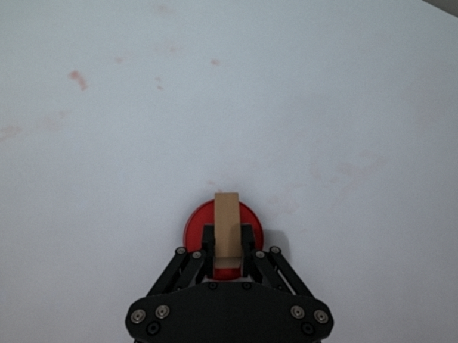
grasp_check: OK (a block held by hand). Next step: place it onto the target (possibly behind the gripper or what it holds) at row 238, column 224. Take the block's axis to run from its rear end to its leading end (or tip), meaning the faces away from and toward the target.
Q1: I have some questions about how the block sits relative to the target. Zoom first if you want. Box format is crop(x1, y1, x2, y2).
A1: crop(130, 150, 300, 320)
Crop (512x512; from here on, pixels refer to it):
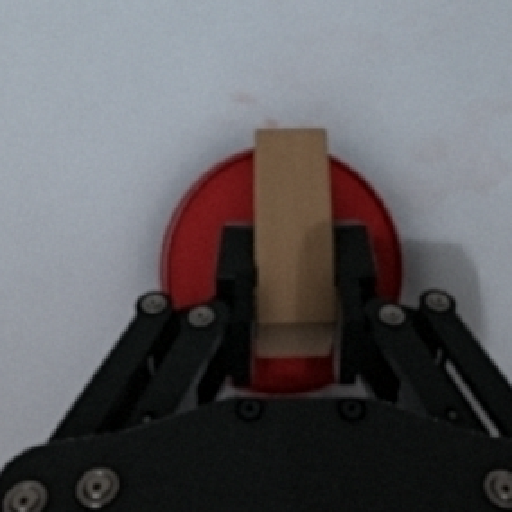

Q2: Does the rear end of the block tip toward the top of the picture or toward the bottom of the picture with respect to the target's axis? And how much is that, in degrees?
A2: 19° up

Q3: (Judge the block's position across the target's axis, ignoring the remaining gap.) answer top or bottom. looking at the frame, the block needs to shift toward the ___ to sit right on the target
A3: bottom

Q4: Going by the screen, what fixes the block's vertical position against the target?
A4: Bring it lower

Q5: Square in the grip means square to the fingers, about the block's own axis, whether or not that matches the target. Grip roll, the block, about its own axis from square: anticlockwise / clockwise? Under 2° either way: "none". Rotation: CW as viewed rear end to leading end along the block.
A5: none

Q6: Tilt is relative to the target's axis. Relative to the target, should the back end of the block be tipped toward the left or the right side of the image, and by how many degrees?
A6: Toward the right side, 5 degrees

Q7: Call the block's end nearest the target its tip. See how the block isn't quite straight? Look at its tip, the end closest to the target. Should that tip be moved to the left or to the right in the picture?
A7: Left
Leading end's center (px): (290, 263)
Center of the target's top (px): (285, 266)
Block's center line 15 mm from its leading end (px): (291, 241)
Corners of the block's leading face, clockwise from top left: (255, 181), (319, 180), (329, 356), (256, 358)
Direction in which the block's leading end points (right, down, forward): [-0.03, 0.55, 0.83]
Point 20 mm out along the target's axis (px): (294, 265)
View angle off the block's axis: 19°

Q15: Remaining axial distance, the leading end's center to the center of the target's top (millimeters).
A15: Can't tell exactly from nearly end-on: roughly 2 to 24 mm. A side view would help.
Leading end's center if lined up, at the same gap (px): (289, 266)
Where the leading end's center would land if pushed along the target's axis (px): (286, 263)
